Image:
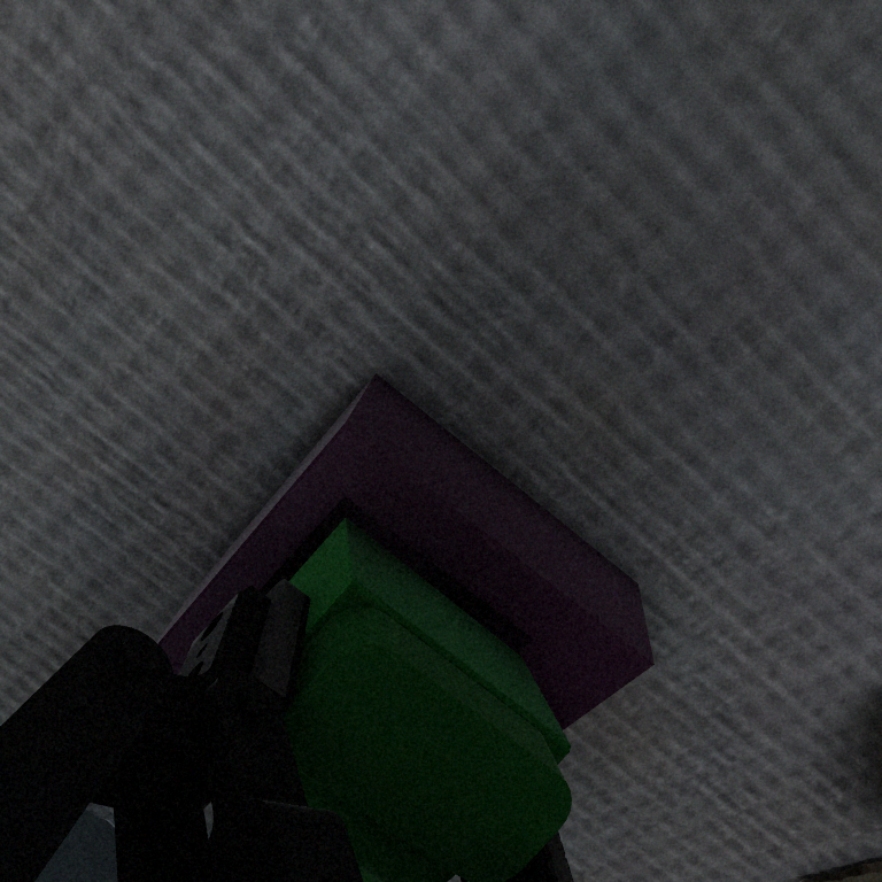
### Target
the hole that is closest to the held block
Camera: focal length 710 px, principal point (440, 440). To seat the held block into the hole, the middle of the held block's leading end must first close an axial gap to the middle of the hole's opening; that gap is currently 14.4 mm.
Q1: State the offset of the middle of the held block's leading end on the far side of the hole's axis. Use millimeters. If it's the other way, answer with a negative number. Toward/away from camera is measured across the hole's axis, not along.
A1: +0.5

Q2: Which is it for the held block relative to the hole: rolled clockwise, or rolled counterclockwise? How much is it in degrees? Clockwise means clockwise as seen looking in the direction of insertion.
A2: Clockwise, 3 degrees

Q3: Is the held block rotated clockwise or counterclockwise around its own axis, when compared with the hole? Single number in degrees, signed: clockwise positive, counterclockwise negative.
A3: +3

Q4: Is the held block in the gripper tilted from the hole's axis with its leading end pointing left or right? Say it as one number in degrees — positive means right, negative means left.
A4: -12

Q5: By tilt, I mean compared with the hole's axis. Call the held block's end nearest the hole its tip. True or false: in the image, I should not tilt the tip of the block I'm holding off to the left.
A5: True

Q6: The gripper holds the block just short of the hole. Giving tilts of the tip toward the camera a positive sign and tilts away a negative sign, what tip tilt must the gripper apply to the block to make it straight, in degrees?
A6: +18°

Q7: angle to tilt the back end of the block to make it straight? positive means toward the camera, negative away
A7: -18°

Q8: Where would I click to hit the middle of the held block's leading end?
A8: (361, 675)

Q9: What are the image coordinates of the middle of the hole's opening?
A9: (372, 635)

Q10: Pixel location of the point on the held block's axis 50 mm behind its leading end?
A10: (376, 817)

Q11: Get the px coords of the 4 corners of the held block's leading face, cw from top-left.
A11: (345, 516), (522, 657), (375, 819), (187, 694)

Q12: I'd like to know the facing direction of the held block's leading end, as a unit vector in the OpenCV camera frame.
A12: [-0.17, -0.20, 0.97]

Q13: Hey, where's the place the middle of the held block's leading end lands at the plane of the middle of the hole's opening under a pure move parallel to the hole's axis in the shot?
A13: (373, 637)

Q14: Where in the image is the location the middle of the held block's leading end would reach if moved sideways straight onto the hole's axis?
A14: (360, 673)

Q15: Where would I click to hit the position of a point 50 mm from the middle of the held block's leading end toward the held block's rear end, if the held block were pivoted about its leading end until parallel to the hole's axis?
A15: (300, 866)
